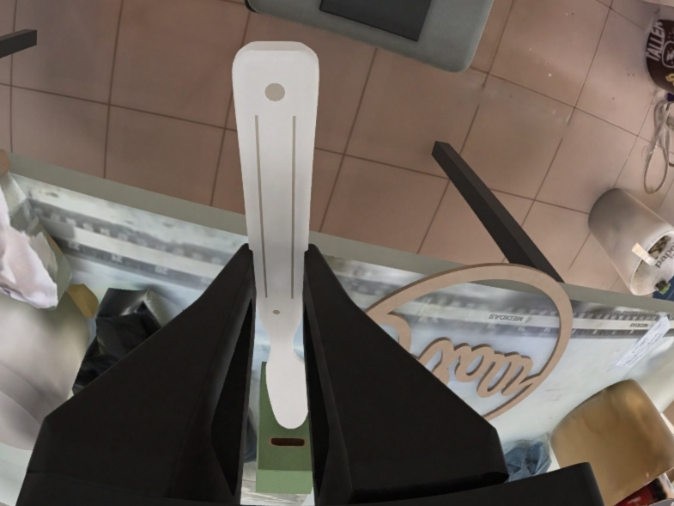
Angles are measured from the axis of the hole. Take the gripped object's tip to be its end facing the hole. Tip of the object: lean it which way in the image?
Left
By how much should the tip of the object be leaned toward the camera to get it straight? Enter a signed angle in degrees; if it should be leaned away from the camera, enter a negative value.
13.7°
